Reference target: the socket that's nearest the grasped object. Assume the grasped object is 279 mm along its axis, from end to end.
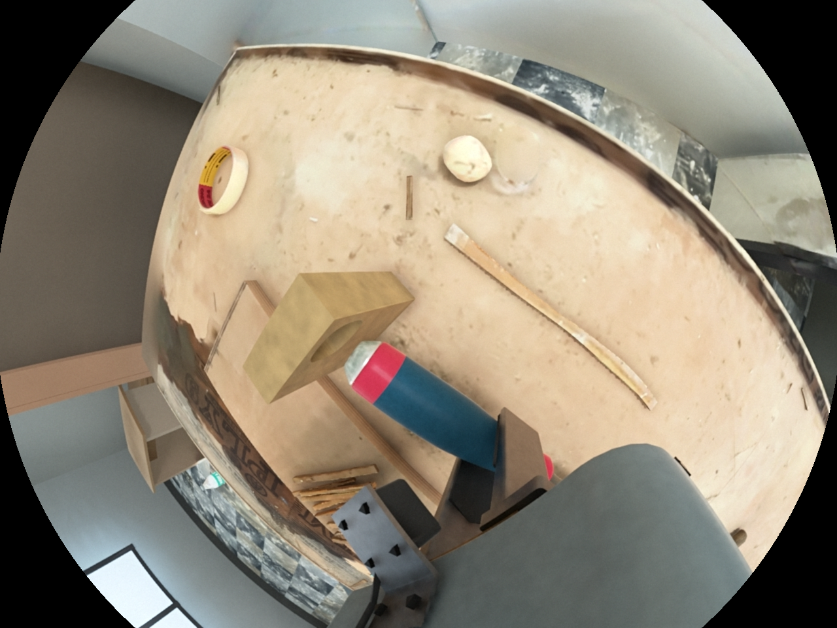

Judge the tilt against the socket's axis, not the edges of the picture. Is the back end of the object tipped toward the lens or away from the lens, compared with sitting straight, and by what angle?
Away from the lens, 6.1°
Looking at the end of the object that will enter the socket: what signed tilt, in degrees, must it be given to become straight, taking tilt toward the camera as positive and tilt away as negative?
-6.1°
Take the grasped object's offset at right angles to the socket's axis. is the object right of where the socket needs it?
yes
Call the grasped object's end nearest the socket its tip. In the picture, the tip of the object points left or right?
left
